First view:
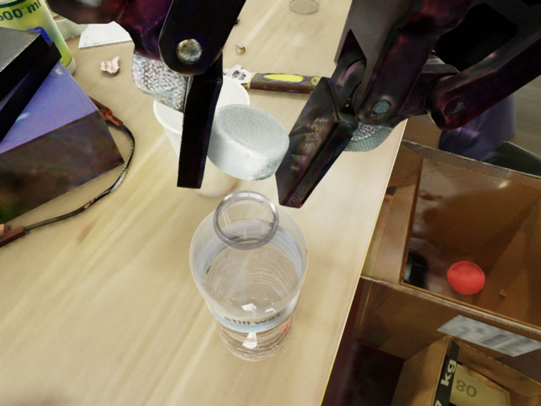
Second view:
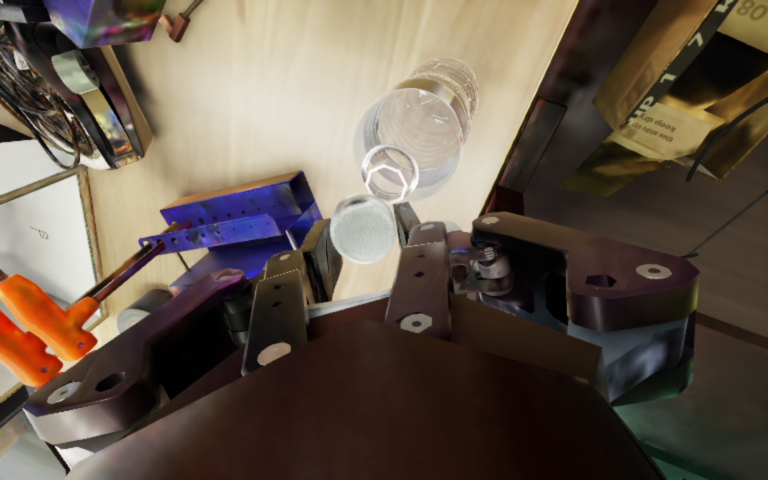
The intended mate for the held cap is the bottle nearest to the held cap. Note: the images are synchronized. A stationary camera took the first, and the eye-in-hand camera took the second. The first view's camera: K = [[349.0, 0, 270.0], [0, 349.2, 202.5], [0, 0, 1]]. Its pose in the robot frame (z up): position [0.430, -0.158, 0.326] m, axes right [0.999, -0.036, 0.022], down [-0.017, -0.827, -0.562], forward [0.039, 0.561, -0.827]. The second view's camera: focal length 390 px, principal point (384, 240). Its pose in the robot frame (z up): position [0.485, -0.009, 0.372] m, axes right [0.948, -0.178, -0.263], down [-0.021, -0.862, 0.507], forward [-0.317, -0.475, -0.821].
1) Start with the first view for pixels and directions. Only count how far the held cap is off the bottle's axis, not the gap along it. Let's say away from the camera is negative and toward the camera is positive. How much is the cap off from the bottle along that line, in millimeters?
+2 mm

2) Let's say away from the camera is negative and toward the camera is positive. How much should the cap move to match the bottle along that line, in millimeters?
-2 mm

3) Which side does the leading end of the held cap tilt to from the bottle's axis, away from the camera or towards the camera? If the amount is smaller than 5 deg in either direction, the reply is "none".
Towards

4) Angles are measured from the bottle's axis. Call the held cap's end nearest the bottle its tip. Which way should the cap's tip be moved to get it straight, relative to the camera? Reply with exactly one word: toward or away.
away

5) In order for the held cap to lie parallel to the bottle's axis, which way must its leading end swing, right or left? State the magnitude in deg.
18 deg right

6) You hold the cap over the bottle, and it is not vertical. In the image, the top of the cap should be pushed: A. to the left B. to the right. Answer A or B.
A

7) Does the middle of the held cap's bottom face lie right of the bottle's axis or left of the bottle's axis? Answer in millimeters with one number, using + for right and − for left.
0
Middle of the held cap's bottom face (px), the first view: (242, 152)
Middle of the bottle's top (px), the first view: (246, 208)
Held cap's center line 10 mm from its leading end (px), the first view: (250, 128)
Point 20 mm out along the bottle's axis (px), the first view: (245, 179)
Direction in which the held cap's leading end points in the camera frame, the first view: [-0.32, 0.66, 0.68]
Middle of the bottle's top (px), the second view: (385, 185)
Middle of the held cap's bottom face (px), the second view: (363, 223)
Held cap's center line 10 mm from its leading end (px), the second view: (362, 231)
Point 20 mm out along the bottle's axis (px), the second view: (374, 202)
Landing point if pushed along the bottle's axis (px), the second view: (385, 188)
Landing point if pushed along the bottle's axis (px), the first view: (246, 211)
